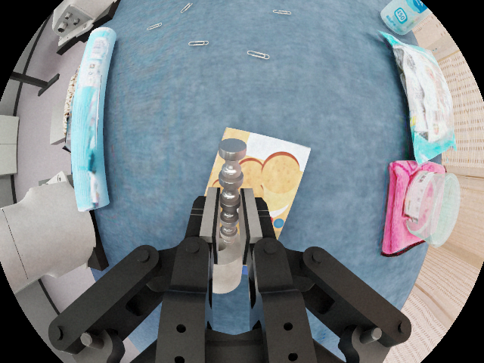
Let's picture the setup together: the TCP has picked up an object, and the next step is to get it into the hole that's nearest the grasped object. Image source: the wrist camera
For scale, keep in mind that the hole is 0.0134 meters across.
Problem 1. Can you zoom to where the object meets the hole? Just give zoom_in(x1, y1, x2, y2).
zoom_in(170, 180, 270, 280)
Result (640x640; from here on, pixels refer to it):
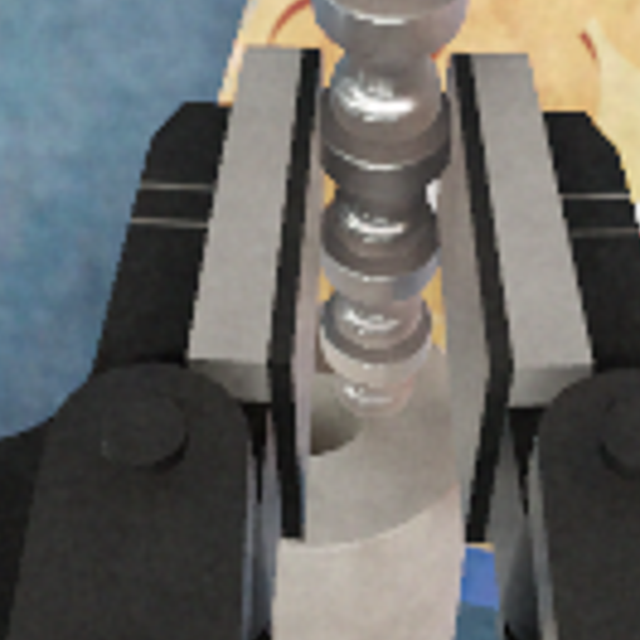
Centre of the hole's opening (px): [309, 412]
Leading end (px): [374, 389]
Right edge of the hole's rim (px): [365, 412]
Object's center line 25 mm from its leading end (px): [378, 272]
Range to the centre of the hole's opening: 13.7 cm
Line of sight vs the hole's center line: 41°
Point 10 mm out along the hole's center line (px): [306, 355]
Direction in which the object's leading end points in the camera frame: [-0.08, 0.74, 0.67]
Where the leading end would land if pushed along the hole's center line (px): [373, 410]

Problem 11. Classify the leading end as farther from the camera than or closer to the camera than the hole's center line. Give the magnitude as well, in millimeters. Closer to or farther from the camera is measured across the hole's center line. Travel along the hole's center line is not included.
0 mm

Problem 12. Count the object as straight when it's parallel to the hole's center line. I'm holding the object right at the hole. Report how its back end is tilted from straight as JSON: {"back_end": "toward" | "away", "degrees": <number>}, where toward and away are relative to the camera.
{"back_end": "toward", "degrees": 14}

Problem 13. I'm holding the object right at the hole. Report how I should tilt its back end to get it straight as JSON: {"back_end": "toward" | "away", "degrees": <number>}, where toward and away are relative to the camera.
{"back_end": "away", "degrees": 14}
